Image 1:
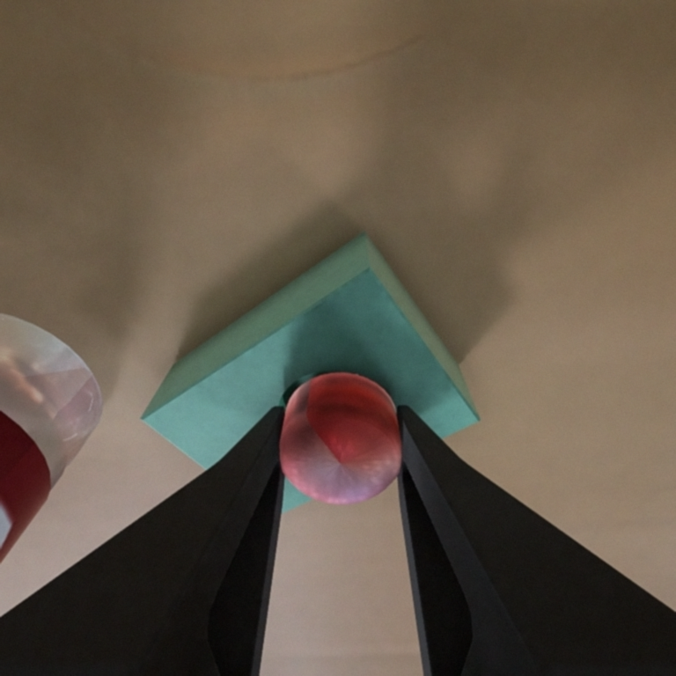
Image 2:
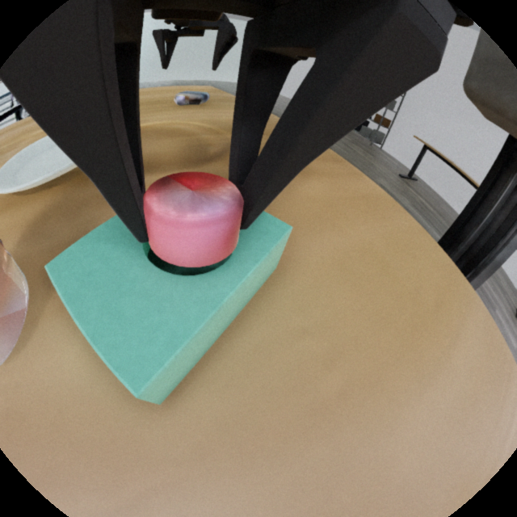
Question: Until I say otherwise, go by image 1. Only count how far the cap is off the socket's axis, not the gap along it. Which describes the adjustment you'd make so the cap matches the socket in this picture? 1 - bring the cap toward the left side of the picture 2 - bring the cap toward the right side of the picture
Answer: 1
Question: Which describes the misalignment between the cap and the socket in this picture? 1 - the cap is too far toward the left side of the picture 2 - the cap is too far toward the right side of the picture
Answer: 2
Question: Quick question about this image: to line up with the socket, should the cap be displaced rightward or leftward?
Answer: It should be displaced leftward.
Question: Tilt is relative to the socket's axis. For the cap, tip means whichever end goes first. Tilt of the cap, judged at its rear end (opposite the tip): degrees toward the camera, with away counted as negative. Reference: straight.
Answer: 4°
